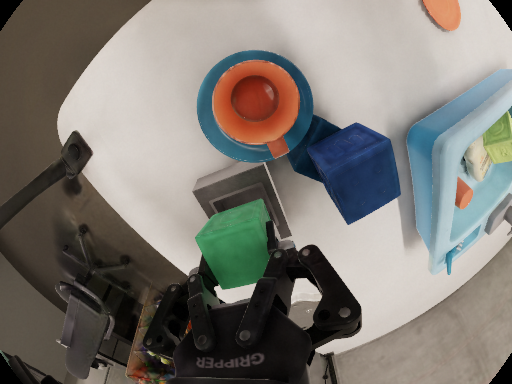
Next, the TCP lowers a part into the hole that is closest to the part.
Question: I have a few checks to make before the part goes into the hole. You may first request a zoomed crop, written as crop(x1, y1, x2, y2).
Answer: crop(170, 140, 330, 300)
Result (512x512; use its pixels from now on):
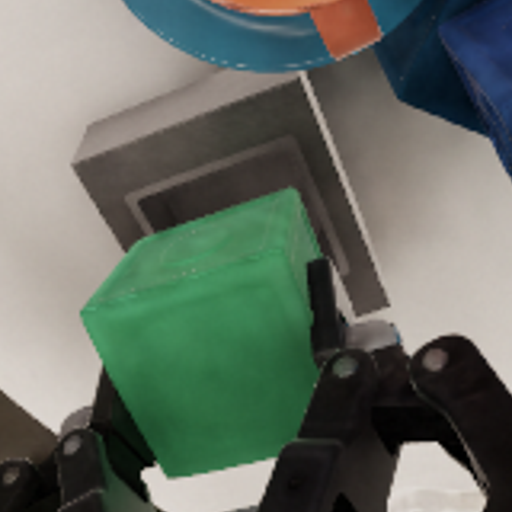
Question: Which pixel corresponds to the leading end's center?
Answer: (245, 290)
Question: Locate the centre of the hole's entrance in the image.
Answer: (242, 236)
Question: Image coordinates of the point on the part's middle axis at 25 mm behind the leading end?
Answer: (233, 326)
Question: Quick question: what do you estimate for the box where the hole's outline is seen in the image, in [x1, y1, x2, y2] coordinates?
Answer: [135, 144, 341, 313]
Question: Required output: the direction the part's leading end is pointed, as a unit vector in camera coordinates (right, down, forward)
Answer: [0.09, -0.22, 0.97]
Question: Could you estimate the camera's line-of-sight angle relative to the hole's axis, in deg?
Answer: 36
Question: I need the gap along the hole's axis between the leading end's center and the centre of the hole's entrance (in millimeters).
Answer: 33.9
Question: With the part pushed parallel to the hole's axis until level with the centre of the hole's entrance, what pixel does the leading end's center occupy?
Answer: (245, 227)
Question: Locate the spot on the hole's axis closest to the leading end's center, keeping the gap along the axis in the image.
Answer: (241, 299)
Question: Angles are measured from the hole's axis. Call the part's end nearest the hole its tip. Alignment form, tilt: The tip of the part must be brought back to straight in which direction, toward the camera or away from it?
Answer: The tip must be brought back 17° toward the camera.
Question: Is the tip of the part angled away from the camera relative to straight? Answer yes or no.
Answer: yes
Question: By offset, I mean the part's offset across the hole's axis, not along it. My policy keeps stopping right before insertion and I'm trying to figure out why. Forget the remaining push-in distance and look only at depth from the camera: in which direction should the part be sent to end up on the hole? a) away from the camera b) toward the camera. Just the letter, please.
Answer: a
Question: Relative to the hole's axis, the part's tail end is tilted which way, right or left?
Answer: Left
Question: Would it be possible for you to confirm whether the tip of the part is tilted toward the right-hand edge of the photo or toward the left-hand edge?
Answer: It is tilted toward the right-hand edge.
